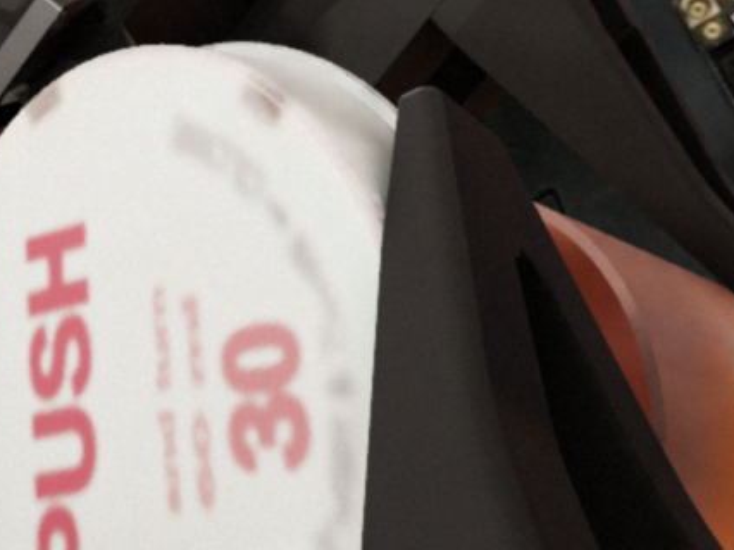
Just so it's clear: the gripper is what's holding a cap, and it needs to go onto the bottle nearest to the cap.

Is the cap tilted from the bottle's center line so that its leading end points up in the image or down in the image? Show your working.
Leading end at (228, 343)
10 mm back along its center line: (161, 360)
If it were straight, that would be at (147, 325)
The difference has a component of 31.1 px down in the image
At about 12.13 px/mm, that's 31.1 / 12.13 = 2.6 mm
Its back end leans asin(2.6 / 10) = 15° that way, so its leading end points up in the image
Answer: Up

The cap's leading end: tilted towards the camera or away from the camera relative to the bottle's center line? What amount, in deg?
15° away

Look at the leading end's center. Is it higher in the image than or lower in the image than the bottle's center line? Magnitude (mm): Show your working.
Leading end at (228, 343), bottle at (469, 402)
Gap along the axis ≈ 38.3 mm
Pushed straight on, it lands at (467, 397)
Its miss has a component of 4.6 px up in the image
Scale that way ≈ 9.28 px/mm
Offset = 4.6 / 9.28 = 0.5 mm
Answer: 0.5 mm higher
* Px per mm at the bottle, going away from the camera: 6.8
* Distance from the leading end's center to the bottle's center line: 0.6 mm
